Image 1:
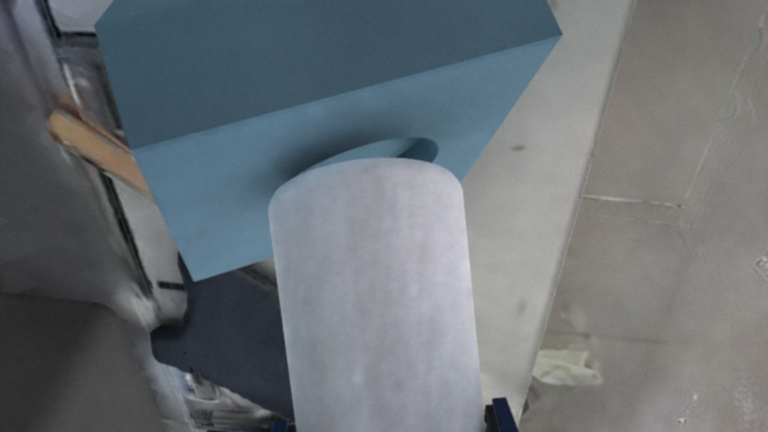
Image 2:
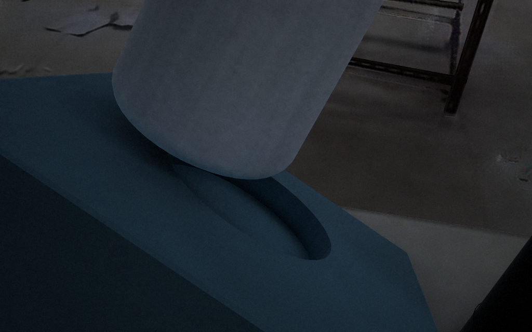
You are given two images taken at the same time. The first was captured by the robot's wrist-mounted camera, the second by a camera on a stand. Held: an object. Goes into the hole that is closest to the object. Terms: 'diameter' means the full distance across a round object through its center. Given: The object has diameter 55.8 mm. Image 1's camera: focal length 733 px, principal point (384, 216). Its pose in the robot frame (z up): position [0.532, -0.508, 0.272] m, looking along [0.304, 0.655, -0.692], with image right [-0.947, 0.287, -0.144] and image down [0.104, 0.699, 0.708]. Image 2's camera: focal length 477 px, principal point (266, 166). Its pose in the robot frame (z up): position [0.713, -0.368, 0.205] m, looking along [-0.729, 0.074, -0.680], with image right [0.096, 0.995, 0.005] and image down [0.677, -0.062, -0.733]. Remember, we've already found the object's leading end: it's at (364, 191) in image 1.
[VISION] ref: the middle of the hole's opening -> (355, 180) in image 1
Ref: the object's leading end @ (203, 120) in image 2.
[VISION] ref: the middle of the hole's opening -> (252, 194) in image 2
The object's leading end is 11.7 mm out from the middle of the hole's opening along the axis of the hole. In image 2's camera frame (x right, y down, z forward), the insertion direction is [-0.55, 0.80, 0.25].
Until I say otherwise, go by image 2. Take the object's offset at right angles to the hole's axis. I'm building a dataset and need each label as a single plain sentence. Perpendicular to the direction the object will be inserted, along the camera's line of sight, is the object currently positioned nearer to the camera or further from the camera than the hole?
It is positioned nearer to the camera.
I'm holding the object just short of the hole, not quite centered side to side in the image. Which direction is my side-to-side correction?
Rightward.
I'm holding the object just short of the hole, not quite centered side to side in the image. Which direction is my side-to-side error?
Leftward.
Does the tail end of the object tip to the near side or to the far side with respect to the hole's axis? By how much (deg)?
near side, 14°
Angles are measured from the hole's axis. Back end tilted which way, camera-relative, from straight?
Toward the camera.
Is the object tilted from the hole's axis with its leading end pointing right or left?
right
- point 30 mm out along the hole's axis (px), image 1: (387, 265)
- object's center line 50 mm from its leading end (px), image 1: (384, 364)
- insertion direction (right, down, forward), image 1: [-0.34, -0.91, 0.24]
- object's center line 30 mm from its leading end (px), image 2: (250, 29)
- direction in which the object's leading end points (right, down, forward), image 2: [-0.47, 0.74, 0.48]
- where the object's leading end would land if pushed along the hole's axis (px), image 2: (183, 152)
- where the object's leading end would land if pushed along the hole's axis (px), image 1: (351, 155)
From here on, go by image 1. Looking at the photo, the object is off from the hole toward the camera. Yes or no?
Yes
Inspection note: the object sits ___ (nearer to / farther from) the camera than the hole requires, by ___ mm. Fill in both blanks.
Nearer to, 24 mm
